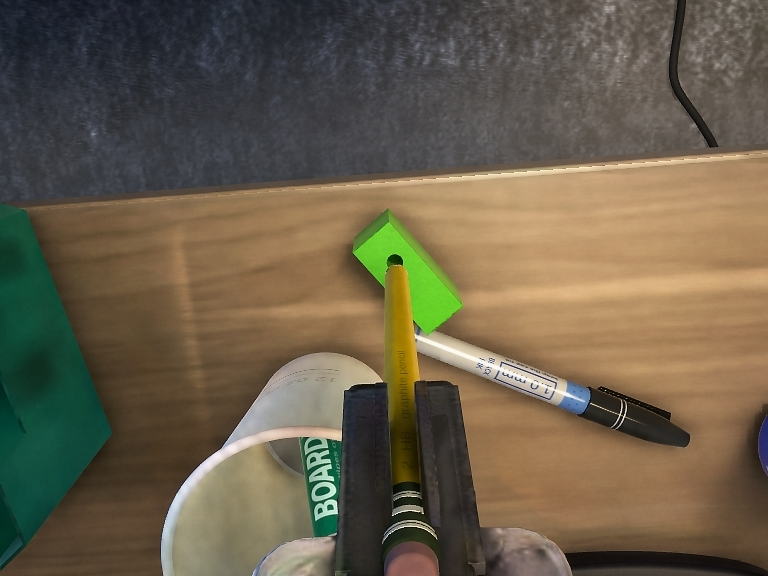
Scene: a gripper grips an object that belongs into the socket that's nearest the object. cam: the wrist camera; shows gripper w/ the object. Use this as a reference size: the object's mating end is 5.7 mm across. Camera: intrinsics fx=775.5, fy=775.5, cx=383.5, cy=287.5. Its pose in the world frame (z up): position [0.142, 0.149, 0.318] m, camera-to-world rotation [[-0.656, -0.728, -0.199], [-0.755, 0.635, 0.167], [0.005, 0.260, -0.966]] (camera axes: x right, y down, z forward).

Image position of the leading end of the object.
(395, 264)
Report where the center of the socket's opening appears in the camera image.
(394, 262)
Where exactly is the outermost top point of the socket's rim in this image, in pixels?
(394, 254)
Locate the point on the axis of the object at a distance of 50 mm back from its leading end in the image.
(397, 302)
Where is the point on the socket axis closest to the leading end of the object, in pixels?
(396, 279)
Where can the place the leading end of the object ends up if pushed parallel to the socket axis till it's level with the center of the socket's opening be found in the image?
(394, 248)
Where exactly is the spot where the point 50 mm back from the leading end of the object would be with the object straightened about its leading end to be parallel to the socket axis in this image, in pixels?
(399, 305)
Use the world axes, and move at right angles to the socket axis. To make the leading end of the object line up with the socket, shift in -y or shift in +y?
+y
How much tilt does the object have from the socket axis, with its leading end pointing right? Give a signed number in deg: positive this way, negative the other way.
0
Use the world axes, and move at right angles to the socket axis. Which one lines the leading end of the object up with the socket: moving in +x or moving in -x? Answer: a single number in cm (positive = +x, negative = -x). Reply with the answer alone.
-0.42
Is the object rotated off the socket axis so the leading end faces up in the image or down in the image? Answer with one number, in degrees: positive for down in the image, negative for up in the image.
1
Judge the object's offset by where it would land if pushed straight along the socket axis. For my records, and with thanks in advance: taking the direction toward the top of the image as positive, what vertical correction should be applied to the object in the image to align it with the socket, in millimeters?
-5.4 mm
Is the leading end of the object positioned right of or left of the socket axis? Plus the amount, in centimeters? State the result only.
Left, 0.02 cm
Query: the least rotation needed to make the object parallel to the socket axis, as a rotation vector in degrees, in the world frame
[0, -1, 0]
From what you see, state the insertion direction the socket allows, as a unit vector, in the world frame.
[0.00, 0.00, -1.00]
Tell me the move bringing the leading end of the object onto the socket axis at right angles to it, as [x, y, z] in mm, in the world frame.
[-4.2, 3.4, 0.0]
